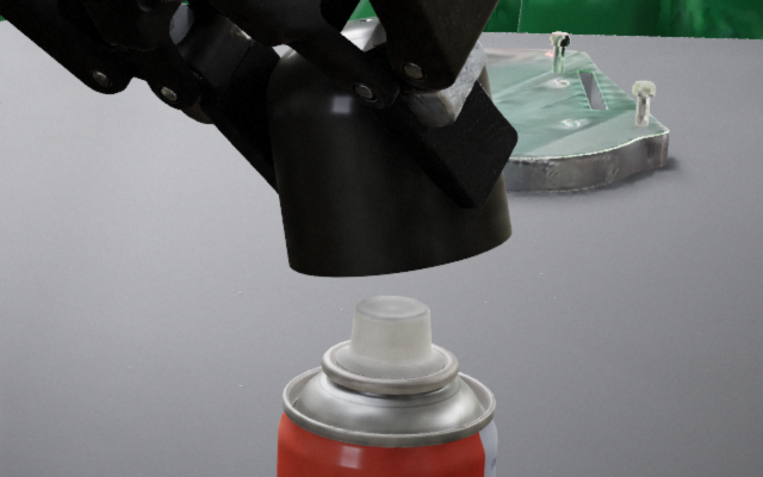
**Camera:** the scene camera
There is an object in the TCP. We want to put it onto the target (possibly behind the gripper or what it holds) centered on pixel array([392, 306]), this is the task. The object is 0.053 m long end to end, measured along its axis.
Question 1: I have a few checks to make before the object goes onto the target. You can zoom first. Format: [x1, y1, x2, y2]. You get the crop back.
[260, 20, 610, 370]
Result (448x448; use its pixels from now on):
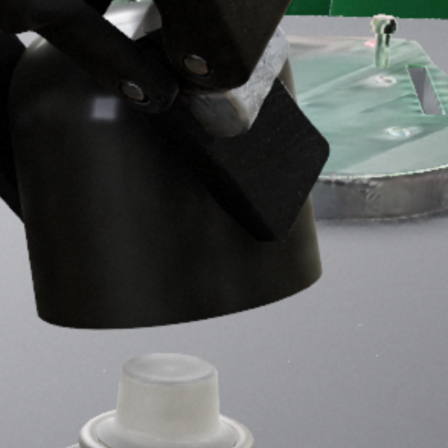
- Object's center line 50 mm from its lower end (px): (139, 17)
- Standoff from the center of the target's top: 14.6 mm
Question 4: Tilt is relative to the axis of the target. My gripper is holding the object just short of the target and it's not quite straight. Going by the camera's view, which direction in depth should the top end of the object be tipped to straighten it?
Toward the camera
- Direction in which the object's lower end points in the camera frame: [0.15, 0.97, 0.20]
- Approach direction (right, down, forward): [-0.03, 0.96, 0.29]
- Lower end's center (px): (179, 291)
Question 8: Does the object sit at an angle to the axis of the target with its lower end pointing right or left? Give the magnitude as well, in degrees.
Right, 10°
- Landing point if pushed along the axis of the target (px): (176, 368)
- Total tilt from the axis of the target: 12°
